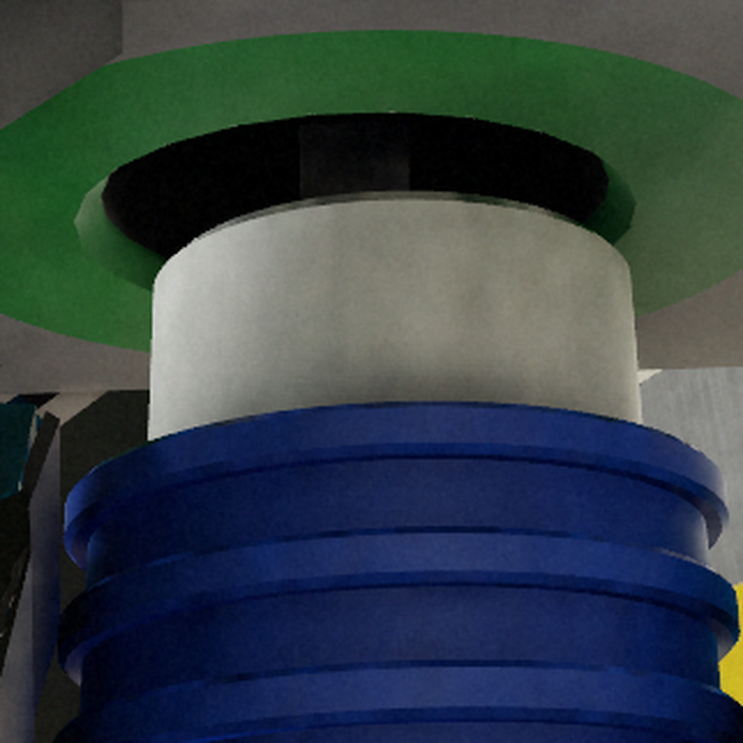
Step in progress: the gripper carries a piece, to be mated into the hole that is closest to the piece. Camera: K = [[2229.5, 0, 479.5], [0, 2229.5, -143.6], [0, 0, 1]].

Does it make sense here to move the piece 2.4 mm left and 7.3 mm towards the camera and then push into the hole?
Yes. It's already straight, so go ahead.
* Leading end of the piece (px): [393, 277]
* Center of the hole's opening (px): [354, 222]
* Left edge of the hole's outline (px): [86, 236]
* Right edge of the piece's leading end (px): [628, 270]
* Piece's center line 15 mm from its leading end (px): [397, 500]
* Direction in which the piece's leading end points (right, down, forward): [-0.04, -0.86, 0.52]
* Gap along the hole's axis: 1.3 mm
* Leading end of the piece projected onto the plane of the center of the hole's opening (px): [392, 259]
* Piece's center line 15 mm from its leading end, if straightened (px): [403, 500]
